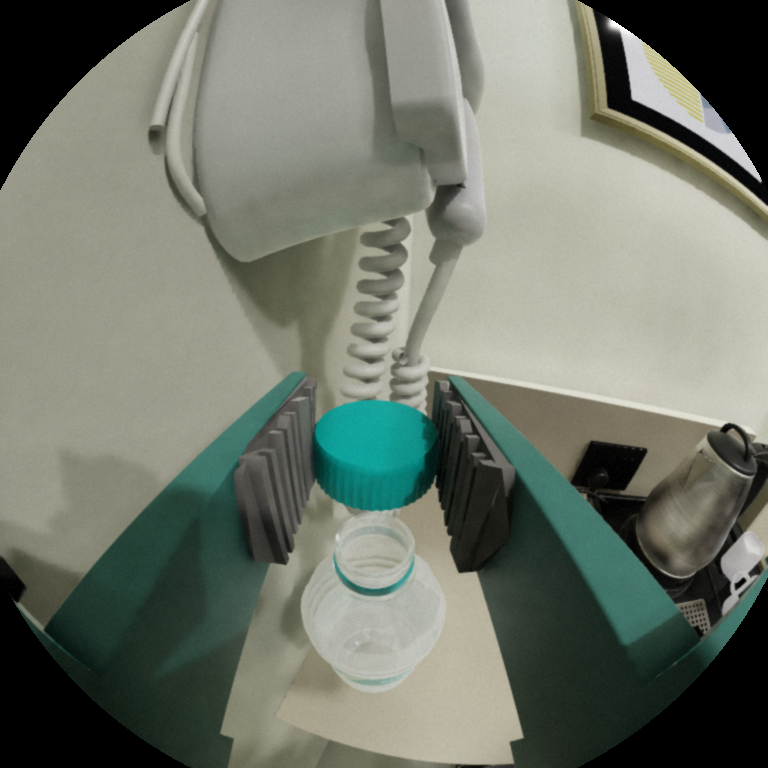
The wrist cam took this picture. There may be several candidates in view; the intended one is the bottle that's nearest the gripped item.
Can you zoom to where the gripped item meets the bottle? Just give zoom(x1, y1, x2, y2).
zoom(240, 380, 470, 610)
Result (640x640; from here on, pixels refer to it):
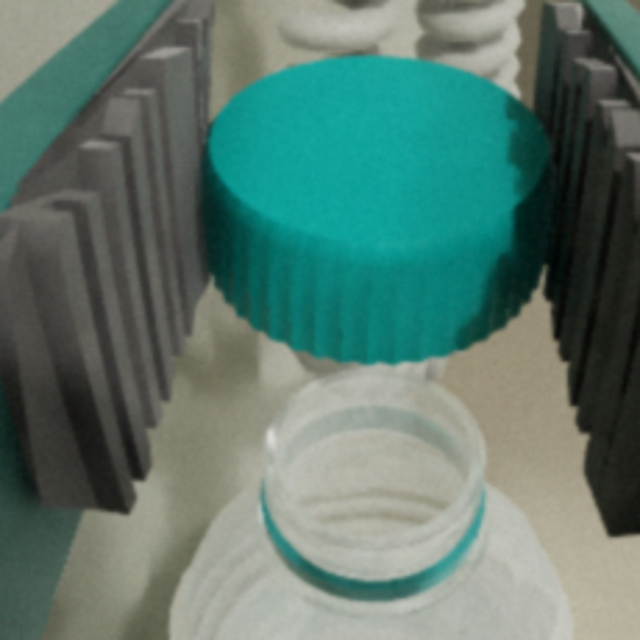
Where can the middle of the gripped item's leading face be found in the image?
(375, 239)
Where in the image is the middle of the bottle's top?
(373, 448)
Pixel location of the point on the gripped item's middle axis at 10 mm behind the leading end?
(378, 152)
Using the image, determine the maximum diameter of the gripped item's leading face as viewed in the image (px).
338 px
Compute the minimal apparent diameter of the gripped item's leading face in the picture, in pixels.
219 px
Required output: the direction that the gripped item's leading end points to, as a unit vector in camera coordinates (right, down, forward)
[-0.04, 0.91, 0.41]
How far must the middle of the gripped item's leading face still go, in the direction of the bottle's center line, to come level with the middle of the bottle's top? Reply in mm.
35.9 mm
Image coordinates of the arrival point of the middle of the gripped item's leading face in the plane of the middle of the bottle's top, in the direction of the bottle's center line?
(372, 444)
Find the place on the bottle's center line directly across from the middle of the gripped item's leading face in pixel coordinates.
(376, 243)
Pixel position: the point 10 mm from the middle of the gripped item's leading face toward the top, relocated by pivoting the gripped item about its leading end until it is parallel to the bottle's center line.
(377, 155)
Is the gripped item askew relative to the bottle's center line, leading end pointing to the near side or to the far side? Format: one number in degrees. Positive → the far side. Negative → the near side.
-2.9
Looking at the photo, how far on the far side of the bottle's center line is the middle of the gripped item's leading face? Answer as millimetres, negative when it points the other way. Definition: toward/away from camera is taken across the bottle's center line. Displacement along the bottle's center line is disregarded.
0.6
